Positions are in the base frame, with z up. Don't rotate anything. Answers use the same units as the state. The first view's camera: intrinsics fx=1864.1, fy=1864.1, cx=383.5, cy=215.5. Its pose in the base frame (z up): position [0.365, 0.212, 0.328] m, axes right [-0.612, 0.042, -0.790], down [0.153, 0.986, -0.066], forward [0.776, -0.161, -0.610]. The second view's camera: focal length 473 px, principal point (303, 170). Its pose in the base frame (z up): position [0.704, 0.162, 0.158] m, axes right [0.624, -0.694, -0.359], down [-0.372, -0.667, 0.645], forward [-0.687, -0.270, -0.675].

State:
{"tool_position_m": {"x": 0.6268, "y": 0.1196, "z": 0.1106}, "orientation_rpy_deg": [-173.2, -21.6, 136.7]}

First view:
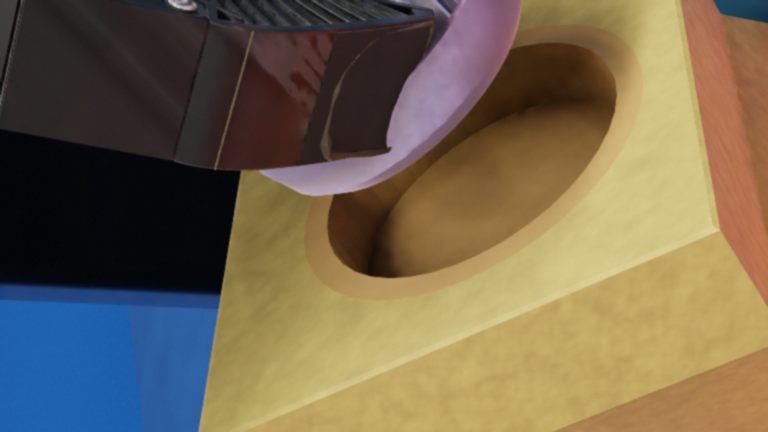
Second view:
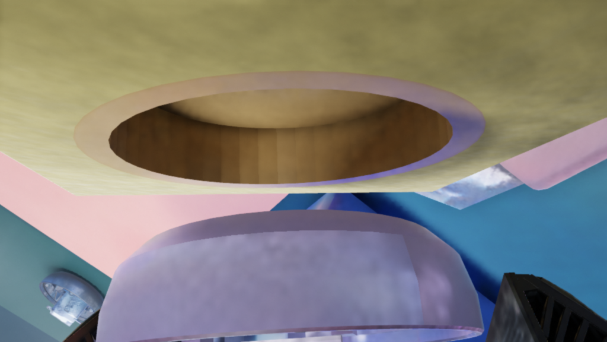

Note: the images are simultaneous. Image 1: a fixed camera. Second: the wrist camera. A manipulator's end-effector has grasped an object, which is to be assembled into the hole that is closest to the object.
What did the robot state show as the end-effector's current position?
{"x": 0.6268, "y": 0.1196, "z": 0.1106}

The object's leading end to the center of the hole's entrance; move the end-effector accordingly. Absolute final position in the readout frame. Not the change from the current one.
{"x": 0.6298, "y": 0.1322, "z": 0.0949}

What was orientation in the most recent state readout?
[-173.2, -21.6, 136.7]
